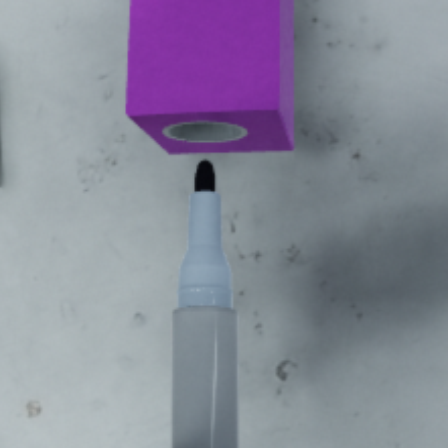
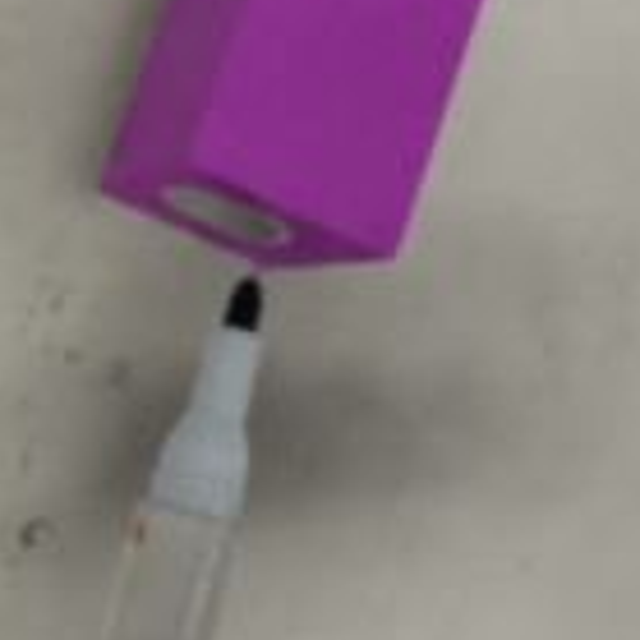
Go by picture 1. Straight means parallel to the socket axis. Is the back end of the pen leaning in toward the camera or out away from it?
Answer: toward

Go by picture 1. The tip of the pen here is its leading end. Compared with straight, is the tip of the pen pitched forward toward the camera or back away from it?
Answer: The tip is pitched back away from the camera.

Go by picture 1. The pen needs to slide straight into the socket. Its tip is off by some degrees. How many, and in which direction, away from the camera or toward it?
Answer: 8 degrees, away from the camera.

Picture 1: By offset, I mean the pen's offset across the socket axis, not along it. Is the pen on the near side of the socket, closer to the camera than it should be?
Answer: Yes

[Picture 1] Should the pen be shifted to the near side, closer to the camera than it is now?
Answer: No
